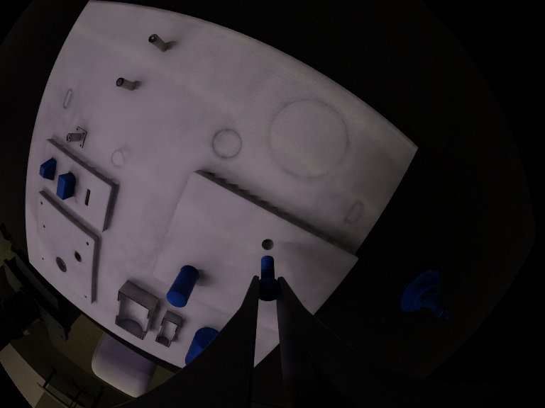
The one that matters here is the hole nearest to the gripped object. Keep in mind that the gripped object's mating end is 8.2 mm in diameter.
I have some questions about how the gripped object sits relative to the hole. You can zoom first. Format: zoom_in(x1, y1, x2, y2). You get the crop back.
zoom_in(230, 210, 330, 310)
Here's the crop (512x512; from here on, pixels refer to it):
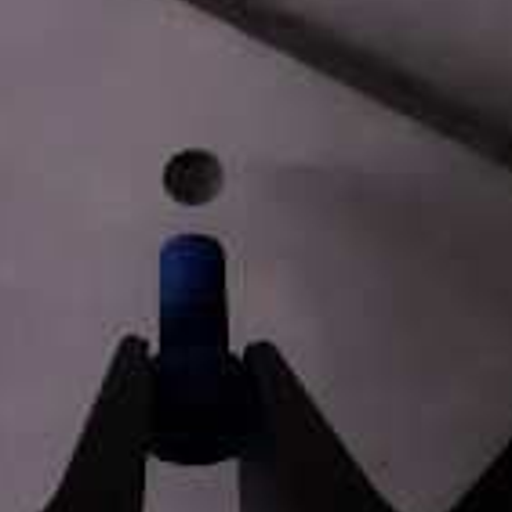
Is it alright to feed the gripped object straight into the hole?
No. Swing the gripped object's tail end 15° toward the viewer, pivoting on its leading end. Shift the gripped object 1 mm to the right and 3 mm away from the viewer. Then guide it straight in.
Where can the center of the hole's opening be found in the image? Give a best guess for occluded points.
(194, 178)
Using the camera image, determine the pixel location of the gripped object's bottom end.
(192, 253)
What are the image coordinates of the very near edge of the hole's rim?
(193, 150)
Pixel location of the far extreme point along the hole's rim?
(195, 205)
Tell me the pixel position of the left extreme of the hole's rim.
(163, 179)
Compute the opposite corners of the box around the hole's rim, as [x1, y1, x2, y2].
[164, 151, 224, 205]
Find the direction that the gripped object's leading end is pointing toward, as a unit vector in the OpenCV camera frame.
[-0.02, -0.50, 0.86]
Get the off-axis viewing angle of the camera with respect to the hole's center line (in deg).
26
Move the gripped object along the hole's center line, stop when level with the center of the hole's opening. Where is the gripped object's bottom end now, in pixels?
(189, 158)
